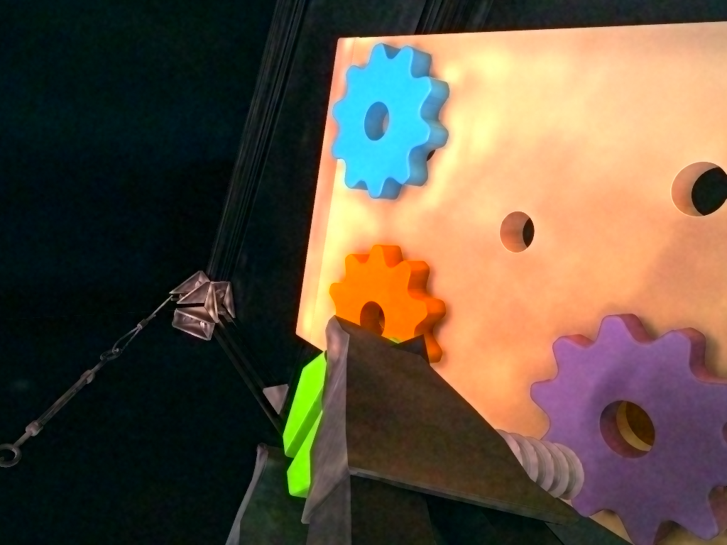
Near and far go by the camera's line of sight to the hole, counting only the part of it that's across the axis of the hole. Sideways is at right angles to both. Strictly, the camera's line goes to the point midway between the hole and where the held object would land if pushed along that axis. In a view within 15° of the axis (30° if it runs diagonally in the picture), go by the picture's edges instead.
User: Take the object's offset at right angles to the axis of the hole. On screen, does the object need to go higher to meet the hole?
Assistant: Yes

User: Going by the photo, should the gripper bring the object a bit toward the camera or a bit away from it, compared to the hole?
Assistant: A bit toward the camera, 3 mm.

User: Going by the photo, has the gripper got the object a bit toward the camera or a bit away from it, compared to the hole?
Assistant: A bit away from the camera, 3 mm.

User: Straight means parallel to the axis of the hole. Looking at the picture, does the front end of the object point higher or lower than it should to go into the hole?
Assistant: lower

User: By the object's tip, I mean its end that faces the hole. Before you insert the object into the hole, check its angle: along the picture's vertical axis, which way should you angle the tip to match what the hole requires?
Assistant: Up

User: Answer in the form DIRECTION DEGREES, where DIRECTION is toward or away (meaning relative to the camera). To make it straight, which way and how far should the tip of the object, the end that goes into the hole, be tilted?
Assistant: away 5.1

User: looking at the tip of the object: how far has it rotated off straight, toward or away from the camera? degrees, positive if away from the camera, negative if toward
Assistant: -5.1°

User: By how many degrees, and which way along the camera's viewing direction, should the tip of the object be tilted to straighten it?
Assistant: 5.1° away from the camera
